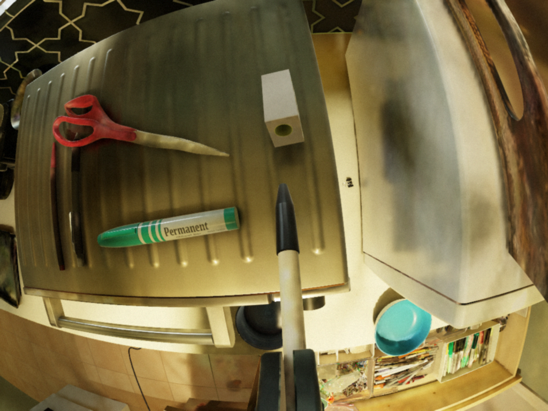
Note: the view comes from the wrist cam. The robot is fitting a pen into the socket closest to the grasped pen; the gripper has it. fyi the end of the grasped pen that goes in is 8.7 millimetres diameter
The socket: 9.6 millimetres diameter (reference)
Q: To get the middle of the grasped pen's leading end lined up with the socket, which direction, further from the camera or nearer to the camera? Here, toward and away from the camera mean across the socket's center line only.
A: Further
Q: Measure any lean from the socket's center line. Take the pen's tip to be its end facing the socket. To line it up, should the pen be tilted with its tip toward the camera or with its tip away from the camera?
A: Tilt it 7° with its tip toward the camera.
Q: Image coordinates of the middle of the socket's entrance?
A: (283,130)
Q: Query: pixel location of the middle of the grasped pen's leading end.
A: (282,185)
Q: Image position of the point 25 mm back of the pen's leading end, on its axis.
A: (286,234)
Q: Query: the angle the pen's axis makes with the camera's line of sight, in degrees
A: 52°
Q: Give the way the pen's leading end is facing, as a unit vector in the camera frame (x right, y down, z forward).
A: [-0.04, -0.83, 0.55]
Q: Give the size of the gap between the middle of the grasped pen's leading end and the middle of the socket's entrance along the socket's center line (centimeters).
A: 3.87 cm
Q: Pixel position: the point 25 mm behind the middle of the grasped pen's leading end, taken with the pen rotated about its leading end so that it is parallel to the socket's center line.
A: (288,237)
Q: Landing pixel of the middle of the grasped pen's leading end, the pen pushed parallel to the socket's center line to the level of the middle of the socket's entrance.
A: (276,124)
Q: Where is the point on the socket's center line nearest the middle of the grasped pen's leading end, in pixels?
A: (291,190)
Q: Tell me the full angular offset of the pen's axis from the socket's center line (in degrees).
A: 7°
